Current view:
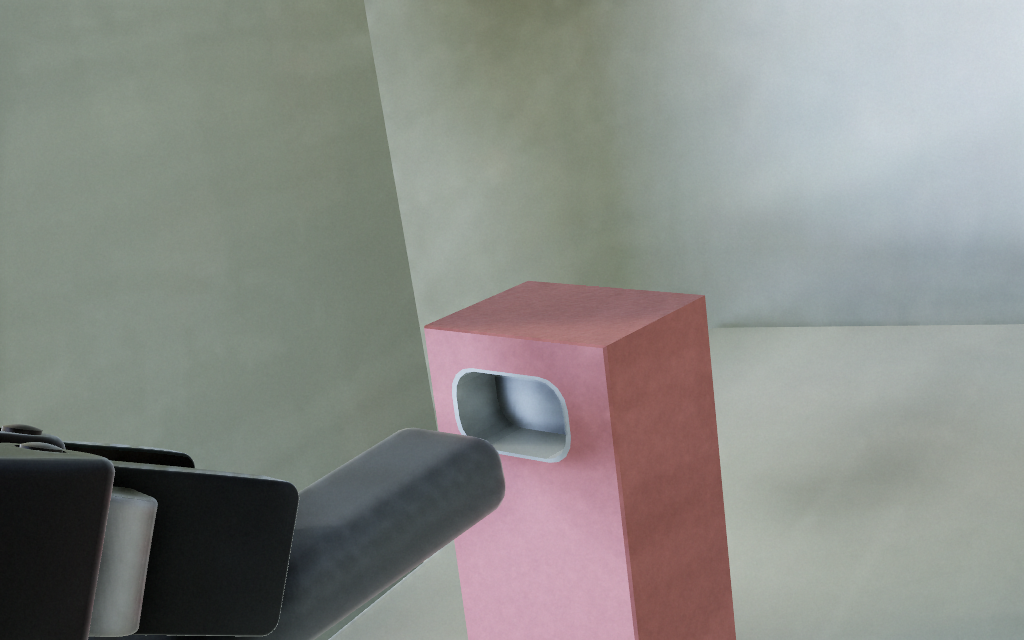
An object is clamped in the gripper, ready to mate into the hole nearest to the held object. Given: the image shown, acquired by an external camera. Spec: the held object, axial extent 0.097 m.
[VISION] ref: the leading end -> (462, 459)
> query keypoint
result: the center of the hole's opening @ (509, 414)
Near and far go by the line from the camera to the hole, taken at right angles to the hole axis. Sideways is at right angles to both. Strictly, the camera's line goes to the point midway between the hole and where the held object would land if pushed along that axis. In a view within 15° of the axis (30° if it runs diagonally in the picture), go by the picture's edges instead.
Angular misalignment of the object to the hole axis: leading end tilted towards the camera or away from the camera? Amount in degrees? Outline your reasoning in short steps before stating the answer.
If it were straight, the object would be seen about 47° from end-on
It's seen about 49° from end-on
Its tail end leans 49 - 47 = 2° away from the camera, so its leading end points towards the camera
=> 2° towards

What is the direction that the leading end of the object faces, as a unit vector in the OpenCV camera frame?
[0.61, -0.36, 0.71]

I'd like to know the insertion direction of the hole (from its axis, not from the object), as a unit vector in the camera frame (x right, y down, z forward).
[0.62, -0.28, 0.73]

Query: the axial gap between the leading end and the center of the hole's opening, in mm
14.7

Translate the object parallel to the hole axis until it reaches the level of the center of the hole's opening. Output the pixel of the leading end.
(514, 431)
